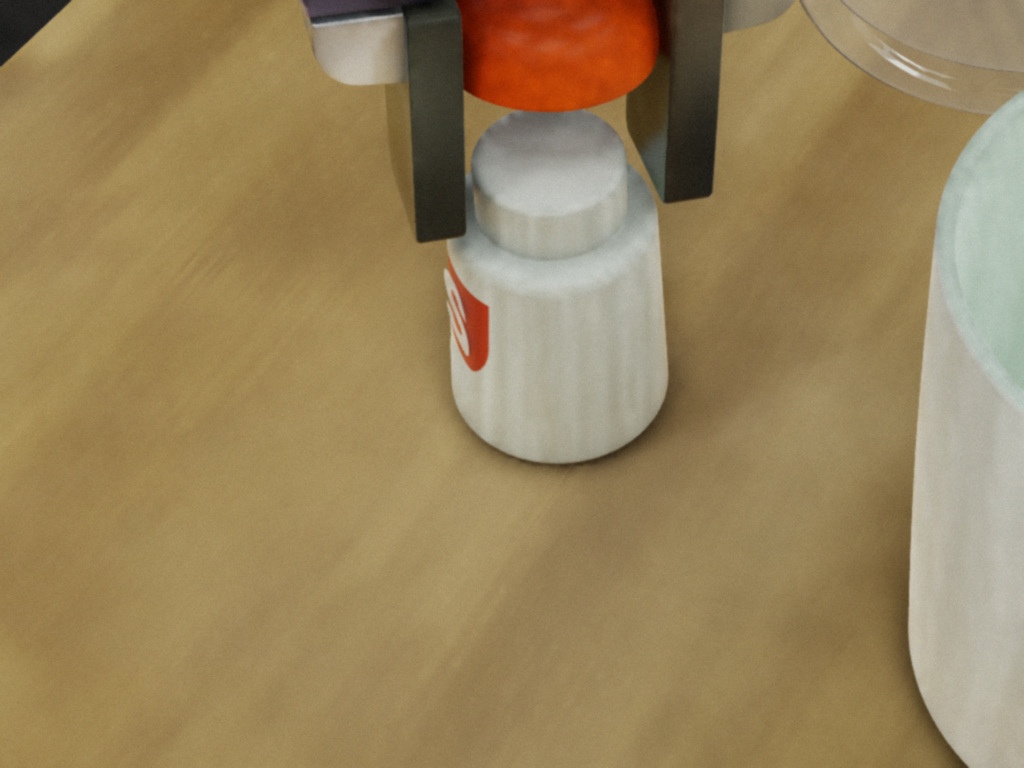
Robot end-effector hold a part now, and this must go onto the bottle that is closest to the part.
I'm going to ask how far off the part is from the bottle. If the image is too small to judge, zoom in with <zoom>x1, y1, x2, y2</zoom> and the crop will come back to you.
<zoom>360, 0, 730, 370</zoom>
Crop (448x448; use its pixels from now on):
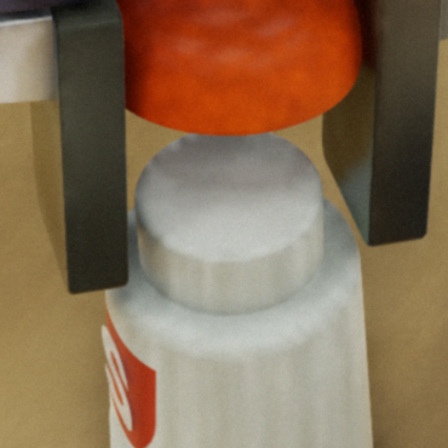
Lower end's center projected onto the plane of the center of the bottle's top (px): (233, 159)
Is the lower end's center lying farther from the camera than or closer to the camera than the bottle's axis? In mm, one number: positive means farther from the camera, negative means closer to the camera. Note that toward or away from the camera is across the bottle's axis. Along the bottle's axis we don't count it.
4.8
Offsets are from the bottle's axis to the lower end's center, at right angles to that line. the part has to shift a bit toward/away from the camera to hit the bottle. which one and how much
toward, 4.8 mm
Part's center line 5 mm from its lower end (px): (228, 25)
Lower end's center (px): (228, 63)
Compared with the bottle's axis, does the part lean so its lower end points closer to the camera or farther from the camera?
Closer
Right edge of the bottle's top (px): (323, 184)
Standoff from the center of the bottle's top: 15.0 mm
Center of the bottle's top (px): (228, 189)
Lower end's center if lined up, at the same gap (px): (223, 93)
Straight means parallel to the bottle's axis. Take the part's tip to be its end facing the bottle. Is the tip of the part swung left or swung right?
It's swung left.
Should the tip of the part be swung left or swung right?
It should be swung right.
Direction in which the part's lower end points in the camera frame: [0.01, 0.74, 0.67]
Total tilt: 10°
